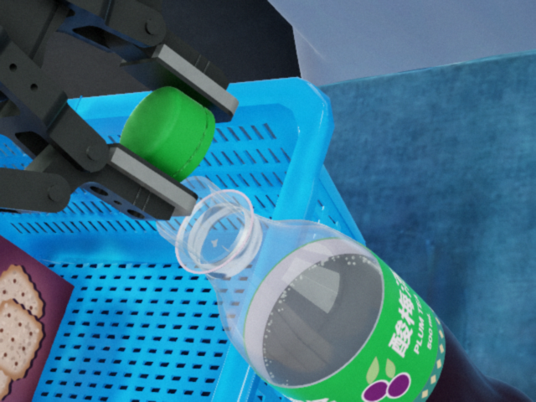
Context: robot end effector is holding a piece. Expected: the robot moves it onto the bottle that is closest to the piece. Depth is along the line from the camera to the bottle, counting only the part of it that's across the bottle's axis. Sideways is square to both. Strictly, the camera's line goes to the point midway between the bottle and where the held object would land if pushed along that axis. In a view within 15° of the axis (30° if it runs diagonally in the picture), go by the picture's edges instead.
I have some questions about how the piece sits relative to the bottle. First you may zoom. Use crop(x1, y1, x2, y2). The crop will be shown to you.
crop(110, 50, 330, 270)
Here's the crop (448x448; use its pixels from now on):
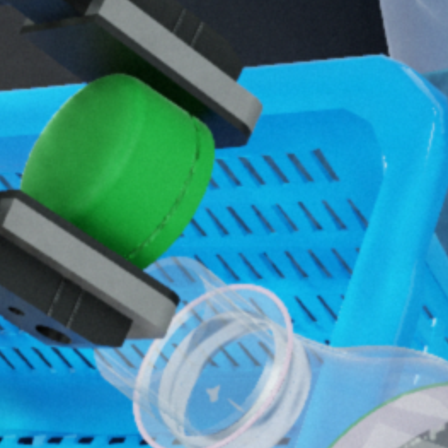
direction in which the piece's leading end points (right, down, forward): [0.70, 0.48, 0.53]
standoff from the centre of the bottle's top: 11.3 mm
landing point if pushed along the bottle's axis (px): (191, 234)
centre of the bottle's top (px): (153, 321)
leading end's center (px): (150, 199)

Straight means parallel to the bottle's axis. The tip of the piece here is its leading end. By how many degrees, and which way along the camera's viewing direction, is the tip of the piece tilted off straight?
10° toward the camera

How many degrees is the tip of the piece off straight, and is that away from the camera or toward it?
10°, toward the camera
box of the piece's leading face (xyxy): [88, 120, 215, 280]
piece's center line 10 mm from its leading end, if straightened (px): (114, 168)
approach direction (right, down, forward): [0.56, 0.49, 0.67]
